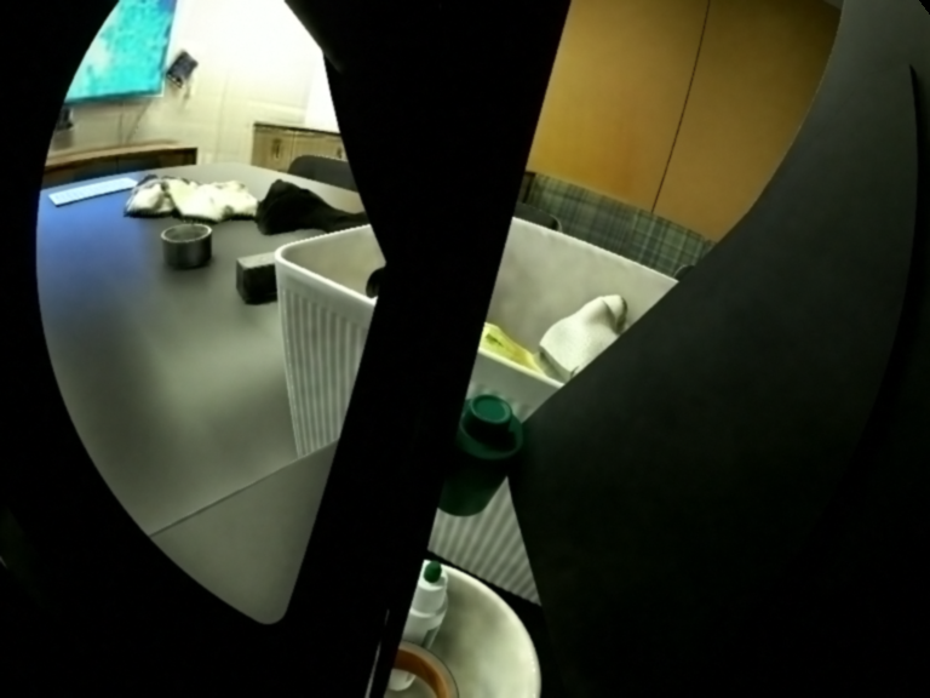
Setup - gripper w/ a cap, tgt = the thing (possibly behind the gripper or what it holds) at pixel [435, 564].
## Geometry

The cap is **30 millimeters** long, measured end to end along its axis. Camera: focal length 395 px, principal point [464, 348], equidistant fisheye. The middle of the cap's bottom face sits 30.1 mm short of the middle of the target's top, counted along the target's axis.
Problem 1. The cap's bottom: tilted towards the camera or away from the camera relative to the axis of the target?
away
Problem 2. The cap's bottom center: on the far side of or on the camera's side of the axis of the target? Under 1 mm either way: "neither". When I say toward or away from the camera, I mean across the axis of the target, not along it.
far side
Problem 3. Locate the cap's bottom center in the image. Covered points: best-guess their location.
[458, 490]
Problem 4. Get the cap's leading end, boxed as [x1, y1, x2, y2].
[425, 465, 490, 518]
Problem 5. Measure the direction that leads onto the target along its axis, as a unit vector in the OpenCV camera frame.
[-0.23, 0.84, 0.48]
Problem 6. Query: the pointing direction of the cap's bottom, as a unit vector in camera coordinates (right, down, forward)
[-0.23, 0.82, 0.53]
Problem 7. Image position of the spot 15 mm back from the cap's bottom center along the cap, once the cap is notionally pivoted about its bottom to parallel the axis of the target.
[472, 450]
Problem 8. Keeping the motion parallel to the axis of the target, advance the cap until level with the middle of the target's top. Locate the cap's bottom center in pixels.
[436, 548]
